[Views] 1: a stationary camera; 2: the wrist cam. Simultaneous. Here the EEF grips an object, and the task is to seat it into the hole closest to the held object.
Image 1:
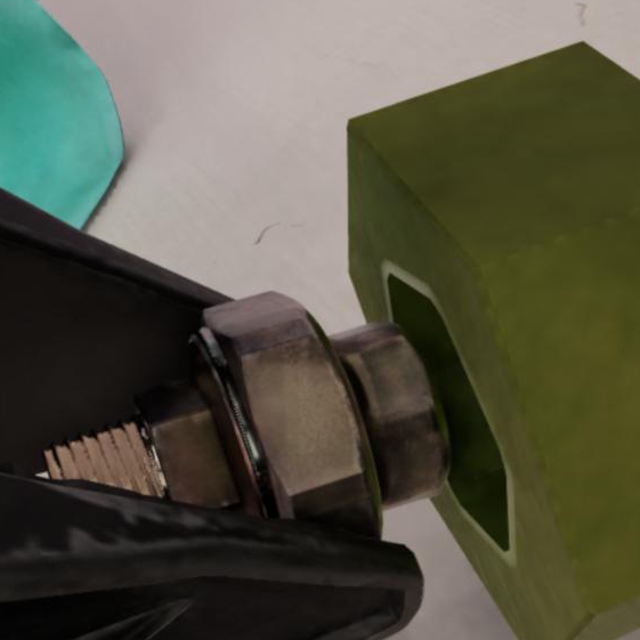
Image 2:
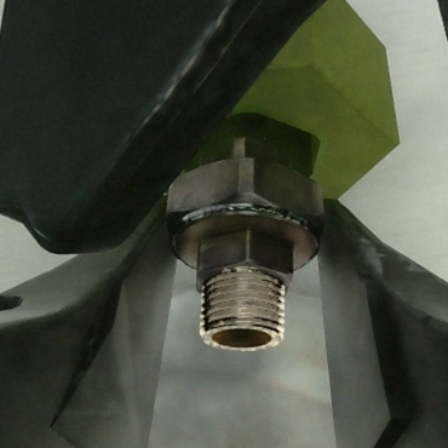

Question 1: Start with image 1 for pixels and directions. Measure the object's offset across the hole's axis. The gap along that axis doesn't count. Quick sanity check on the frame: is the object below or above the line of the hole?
Above

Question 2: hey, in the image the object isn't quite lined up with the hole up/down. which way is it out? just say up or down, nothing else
up

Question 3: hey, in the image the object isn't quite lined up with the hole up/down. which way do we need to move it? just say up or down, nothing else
down

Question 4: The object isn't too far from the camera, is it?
No, it isn't.

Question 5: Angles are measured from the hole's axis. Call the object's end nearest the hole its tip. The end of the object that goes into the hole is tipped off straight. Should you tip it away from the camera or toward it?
toward

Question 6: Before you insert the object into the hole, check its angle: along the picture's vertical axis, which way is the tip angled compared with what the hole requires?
Down

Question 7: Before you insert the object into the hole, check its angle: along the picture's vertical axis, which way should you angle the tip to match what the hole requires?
Up
